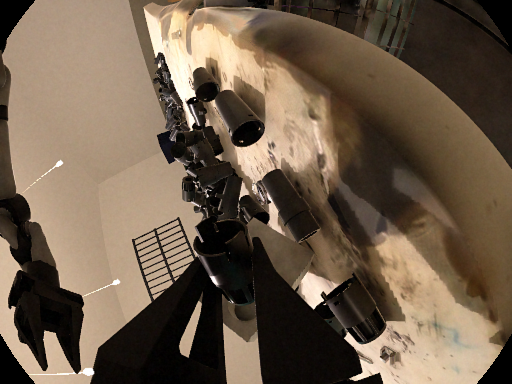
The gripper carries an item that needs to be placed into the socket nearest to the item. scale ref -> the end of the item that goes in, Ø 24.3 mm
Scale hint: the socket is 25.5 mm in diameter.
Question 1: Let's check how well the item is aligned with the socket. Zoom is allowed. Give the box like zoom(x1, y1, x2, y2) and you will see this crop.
zoom(150, 224, 310, 384)
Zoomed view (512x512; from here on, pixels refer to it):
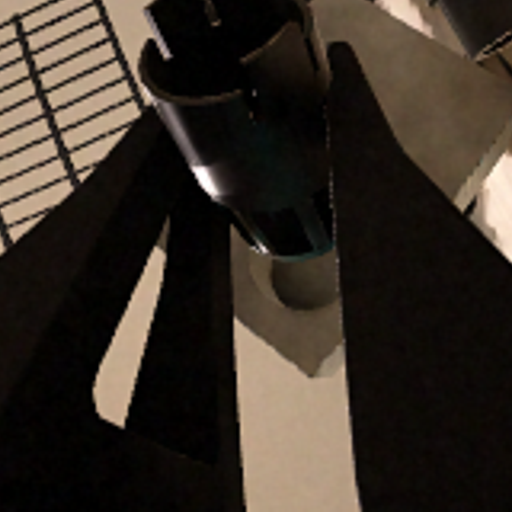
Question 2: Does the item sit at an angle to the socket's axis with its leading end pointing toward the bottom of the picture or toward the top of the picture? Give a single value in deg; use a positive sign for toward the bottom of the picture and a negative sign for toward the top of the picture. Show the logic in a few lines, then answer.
Leading end at (300, 210)
30 mm back along its center line: (243, 84)
If it were straight, that would be at (265, 153)
The difference has a component of 75.8 px toward the top of the picture
At about 6.9 px/mm, that's 75.8 / 6.9 = 11.0 mm
Its back end leans asin(11.0 / 30) = 22° that way, so its leading end points toward the bottom of the picture
Answer: +22
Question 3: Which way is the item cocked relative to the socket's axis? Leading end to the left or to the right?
Right
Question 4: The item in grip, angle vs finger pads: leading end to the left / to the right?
Right
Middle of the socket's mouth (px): (303, 257)
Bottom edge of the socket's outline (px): (302, 310)
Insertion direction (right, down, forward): [0.10, 0.66, 0.74]
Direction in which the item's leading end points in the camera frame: [0.23, 0.87, 0.43]
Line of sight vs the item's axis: 39°
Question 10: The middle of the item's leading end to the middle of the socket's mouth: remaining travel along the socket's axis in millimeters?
Hard to tell from nearly end-on: roughly 31 to 47 mm. A side view would settle it.
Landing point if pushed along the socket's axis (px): (328, 253)
